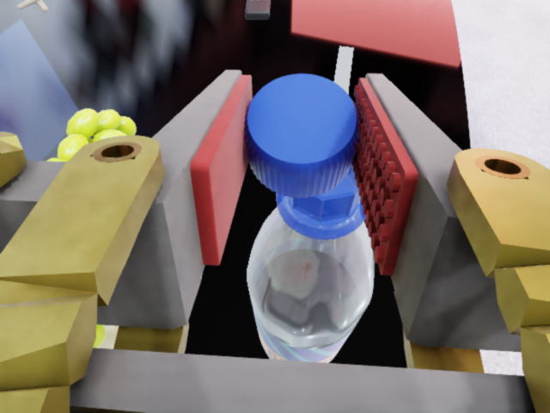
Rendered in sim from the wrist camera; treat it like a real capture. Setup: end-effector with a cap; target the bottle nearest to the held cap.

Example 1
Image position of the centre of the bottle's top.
(327, 166)

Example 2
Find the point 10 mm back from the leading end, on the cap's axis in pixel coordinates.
(300, 130)

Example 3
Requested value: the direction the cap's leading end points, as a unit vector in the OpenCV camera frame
[0.04, 0.39, 0.92]

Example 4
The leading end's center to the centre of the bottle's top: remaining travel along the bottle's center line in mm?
6.8 mm

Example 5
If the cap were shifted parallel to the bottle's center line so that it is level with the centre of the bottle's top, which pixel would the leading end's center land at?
(299, 165)

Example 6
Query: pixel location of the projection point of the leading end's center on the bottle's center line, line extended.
(330, 151)

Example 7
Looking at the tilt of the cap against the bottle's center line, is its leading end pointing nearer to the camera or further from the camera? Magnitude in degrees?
Further, 9°

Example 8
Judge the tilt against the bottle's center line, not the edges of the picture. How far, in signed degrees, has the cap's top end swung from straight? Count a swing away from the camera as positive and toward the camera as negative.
-9°

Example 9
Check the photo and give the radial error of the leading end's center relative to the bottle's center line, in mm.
8.7 mm
